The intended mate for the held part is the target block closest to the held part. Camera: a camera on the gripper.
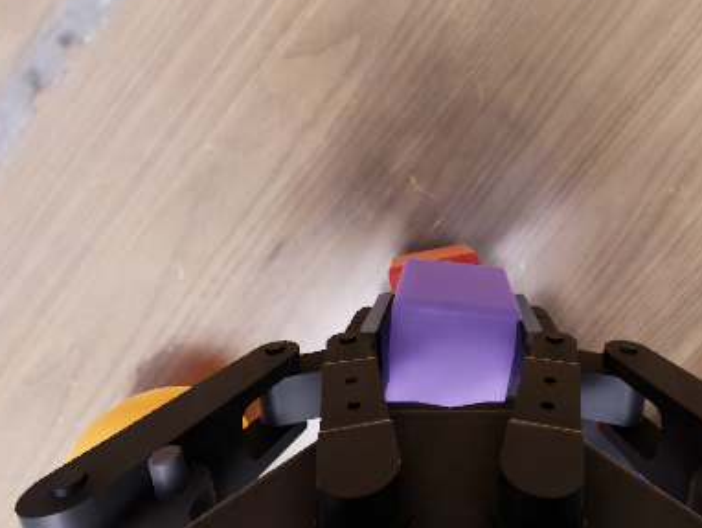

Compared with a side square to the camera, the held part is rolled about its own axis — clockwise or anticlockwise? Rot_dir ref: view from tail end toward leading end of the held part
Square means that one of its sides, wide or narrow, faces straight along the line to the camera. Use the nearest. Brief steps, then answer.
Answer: Across its leading end, its midline runs from (402, 301) to (497, 311)
Square to the camera, that would run from (401, 307) to (498, 306)
So it's rolled about 8° clockwise
Answer: clockwise
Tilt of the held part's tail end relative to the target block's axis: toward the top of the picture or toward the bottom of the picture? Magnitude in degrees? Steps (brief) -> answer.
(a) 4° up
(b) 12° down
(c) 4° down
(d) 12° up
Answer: Leading end at (450, 306)
30 mm back along its center line: (450, 344)
If it were straight, that would be at (458, 327)
The difference has a component of 17.5 px toward the bottom of the picture
At about 2.74 px/mm, that's 17.5 / 2.74 = 6.4 mm
Its tail end leans asin(6.4 / 30) = 12° that way, so its leading end points toward the top of the picture
Answer: b
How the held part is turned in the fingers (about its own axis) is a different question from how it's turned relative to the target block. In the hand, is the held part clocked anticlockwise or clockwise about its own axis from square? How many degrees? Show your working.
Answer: Across its leading end, its midline runs from (402, 301) to (497, 311)
Square in the fingers, that would run from (401, 306) to (498, 306)
So it's rolled about 7° clockwise
Answer: 7° clockwise
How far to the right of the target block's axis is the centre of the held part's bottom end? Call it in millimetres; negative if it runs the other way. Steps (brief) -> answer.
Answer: Leading end at (450, 306), target block at (441, 305)
Gap along the axis ≈ 11.2 mm
Pushed straight on, it lands at (447, 300)
Its miss has a component of 6.6 px to the right
Scale that way ≈ 2.22 px/mm
Offset = 6.6 / 2.22 = 3.0 mm
Answer: 3.0
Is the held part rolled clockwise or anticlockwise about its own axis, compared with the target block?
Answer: clockwise
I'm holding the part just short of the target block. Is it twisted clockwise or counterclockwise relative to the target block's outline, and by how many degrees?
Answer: Clockwise, 17 degrees.
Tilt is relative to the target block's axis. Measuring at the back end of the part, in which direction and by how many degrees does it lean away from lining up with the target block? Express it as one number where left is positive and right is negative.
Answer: +5°
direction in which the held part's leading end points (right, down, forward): [0.00, -0.35, 0.94]
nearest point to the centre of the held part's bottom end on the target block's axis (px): (443, 311)
